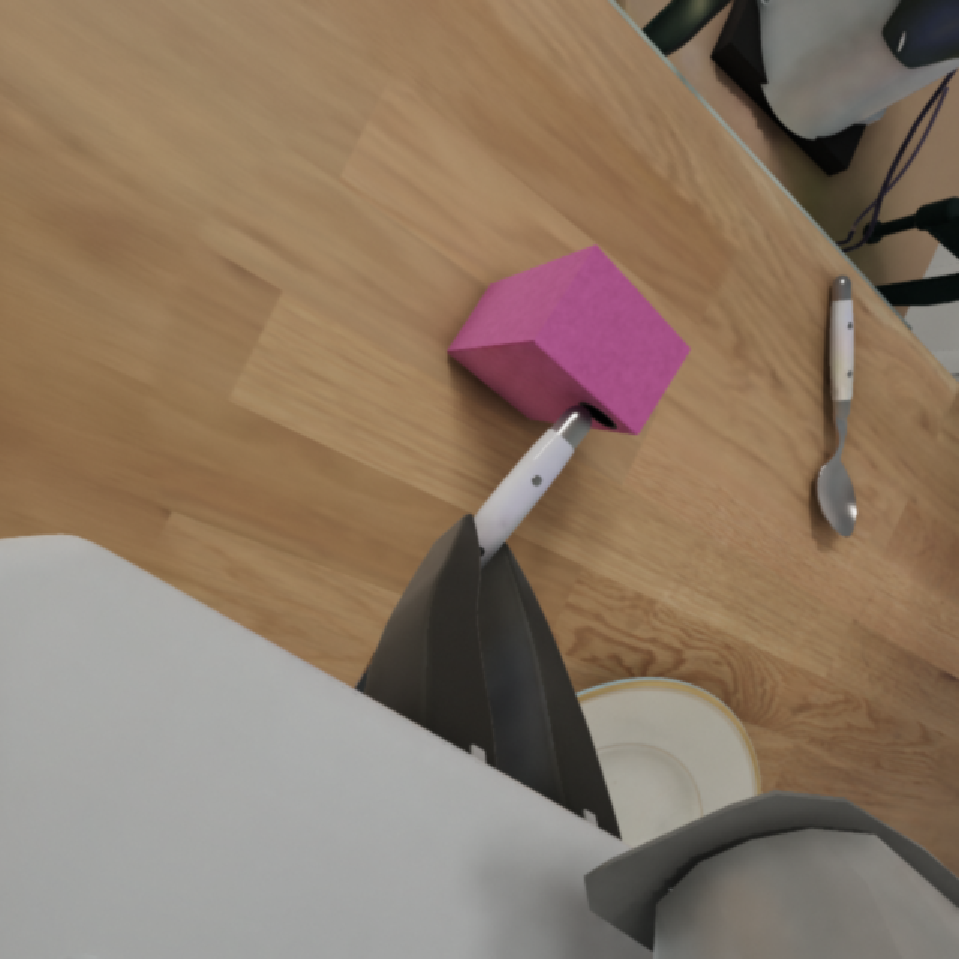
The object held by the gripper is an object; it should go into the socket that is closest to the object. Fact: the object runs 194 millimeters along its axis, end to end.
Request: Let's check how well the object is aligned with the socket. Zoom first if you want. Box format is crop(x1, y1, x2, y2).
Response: crop(460, 370, 660, 570)
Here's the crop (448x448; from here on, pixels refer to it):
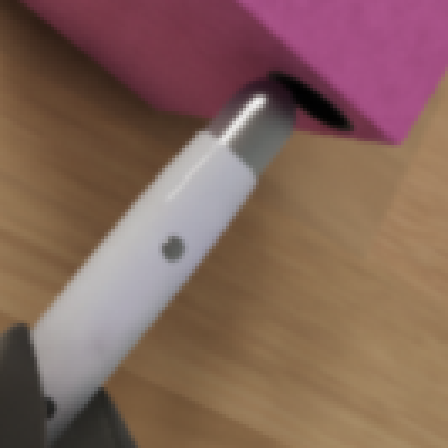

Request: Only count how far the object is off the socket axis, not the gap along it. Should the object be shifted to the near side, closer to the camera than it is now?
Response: No

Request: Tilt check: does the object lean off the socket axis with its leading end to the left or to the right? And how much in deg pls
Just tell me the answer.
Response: Right, 7°

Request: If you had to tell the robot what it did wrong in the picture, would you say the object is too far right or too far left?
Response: I'd say it's too far left.

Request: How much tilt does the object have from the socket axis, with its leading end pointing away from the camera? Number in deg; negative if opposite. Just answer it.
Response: 2

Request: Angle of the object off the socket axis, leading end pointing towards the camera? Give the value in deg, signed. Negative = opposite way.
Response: -2
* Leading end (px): [284, 87]
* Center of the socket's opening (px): [310, 101]
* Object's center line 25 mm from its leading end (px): [191, 202]
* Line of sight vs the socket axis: 73°
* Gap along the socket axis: 1.4 mm
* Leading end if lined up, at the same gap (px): [306, 108]
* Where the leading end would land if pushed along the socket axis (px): [288, 80]
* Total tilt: 7°
